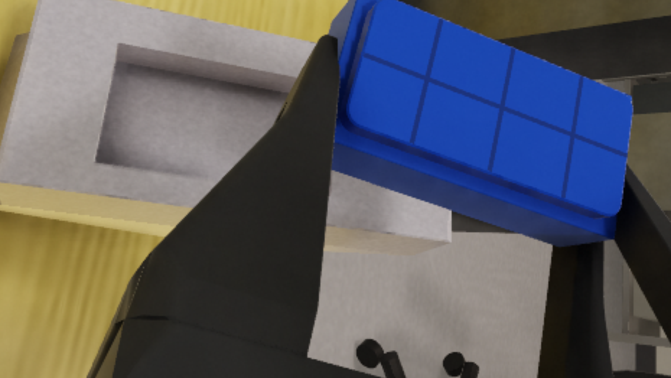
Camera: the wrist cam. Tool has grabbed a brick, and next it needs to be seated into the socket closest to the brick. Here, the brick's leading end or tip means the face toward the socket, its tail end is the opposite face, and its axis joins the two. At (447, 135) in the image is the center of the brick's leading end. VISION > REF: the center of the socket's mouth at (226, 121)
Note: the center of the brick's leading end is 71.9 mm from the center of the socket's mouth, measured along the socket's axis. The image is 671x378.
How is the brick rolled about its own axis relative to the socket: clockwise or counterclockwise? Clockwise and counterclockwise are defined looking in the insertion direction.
Clockwise
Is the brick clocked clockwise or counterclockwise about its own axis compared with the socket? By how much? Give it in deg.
Clockwise, 10°
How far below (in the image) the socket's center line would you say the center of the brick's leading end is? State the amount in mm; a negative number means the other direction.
21.5
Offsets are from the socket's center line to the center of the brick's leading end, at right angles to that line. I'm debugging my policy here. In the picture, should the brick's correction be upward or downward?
Upward
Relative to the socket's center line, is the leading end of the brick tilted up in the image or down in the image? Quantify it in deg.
Up, 4°
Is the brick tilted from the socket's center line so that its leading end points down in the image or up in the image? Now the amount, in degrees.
Up, 4°
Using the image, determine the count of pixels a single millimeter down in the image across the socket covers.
3.2
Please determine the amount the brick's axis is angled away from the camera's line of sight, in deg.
29°
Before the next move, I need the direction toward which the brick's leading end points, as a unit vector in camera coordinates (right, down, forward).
[-0.34, 0.27, 0.90]
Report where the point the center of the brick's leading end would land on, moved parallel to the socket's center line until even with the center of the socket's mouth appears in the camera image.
(343, 201)
